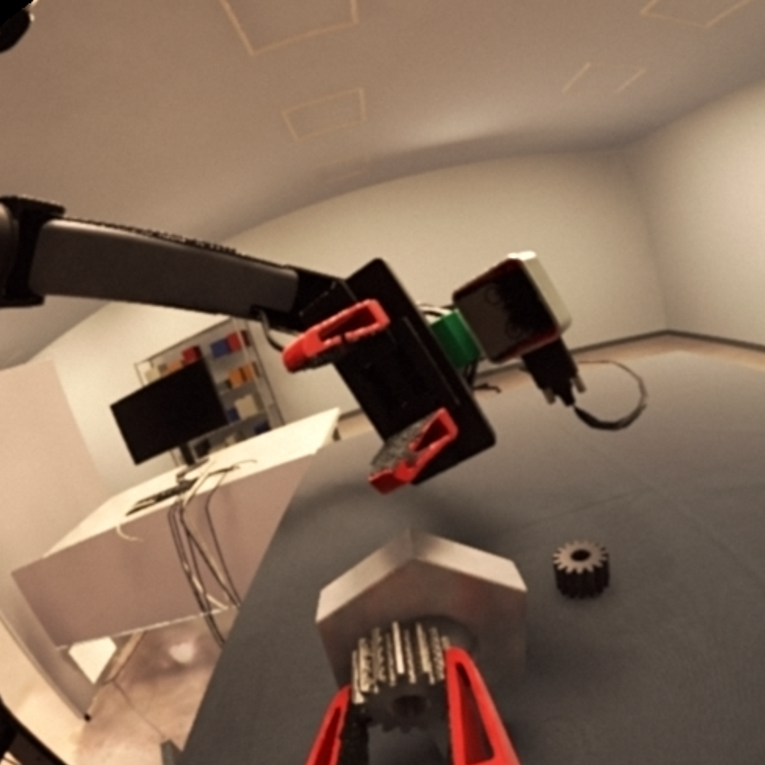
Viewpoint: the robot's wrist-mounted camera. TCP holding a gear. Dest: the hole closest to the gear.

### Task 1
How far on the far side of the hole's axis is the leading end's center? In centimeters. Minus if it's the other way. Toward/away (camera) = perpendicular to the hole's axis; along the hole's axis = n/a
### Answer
-0.44
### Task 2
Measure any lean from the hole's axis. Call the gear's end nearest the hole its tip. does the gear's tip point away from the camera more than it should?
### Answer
no
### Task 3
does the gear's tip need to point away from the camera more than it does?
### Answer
yes
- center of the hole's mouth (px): (428, 653)
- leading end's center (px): (402, 656)
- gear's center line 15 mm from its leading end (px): (406, 684)
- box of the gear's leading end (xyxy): [352, 620, 453, 685]
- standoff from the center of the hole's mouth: 0.41 cm
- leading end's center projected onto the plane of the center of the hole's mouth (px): (402, 649)
